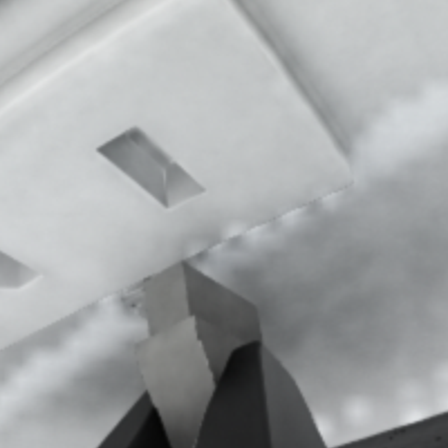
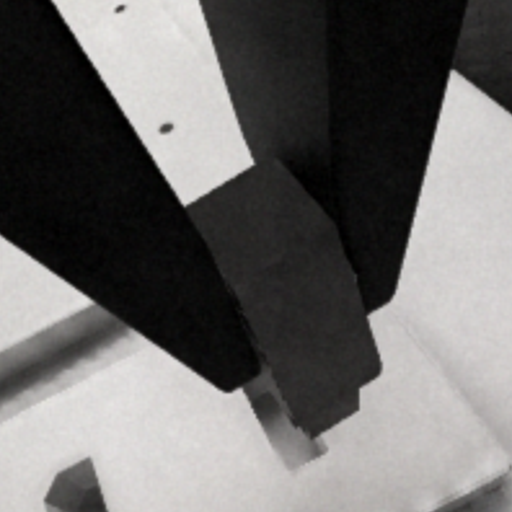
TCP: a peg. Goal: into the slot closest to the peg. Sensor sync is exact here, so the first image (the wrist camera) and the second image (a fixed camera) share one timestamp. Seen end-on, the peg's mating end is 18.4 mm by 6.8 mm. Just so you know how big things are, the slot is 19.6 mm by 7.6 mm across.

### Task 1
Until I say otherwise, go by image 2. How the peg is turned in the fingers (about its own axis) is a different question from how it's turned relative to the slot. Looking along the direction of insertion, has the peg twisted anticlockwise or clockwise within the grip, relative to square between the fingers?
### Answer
anticlockwise
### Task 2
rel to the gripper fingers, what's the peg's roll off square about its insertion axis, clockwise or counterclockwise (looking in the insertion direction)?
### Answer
counterclockwise
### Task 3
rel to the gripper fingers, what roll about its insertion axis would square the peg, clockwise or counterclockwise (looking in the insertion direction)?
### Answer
clockwise
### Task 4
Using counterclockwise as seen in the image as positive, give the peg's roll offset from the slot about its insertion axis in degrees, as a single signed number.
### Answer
5
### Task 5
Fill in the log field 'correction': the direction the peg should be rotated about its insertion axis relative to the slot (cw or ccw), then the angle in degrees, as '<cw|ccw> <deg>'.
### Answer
cw 5
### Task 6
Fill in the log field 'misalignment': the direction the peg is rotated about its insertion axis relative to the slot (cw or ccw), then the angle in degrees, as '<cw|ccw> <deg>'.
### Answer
ccw 5
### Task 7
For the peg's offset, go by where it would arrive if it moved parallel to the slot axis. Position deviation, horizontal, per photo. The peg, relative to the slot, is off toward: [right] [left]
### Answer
Right
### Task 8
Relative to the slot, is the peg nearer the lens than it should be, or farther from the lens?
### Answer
Nearer
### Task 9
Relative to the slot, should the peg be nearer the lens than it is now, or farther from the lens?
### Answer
Farther
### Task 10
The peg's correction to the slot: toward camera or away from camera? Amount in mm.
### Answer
Away from camera, 4.8 mm.
